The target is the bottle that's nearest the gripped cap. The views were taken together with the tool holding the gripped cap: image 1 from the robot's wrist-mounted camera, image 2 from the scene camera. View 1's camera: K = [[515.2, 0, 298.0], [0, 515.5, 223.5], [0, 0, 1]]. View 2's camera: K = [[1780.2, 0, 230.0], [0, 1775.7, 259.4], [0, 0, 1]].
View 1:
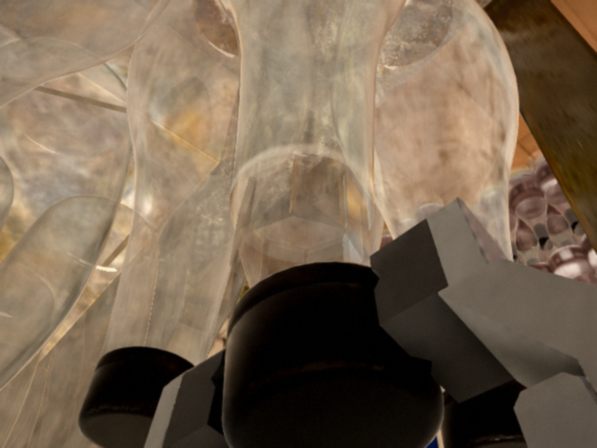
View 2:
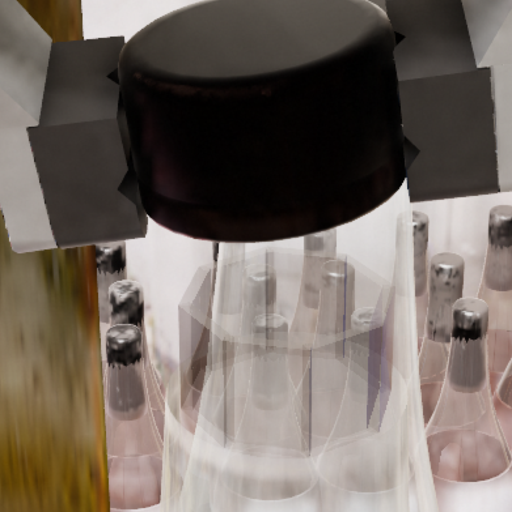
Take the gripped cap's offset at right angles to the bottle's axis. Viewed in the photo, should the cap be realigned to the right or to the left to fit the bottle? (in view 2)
Right

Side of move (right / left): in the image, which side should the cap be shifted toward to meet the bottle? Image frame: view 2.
Right

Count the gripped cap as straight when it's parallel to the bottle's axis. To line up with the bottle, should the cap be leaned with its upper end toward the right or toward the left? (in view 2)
Its upper end should be leaned toward the right.

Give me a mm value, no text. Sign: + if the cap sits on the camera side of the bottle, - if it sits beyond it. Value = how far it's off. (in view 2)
-5

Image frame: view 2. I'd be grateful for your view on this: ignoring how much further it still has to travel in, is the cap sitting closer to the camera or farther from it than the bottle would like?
farther
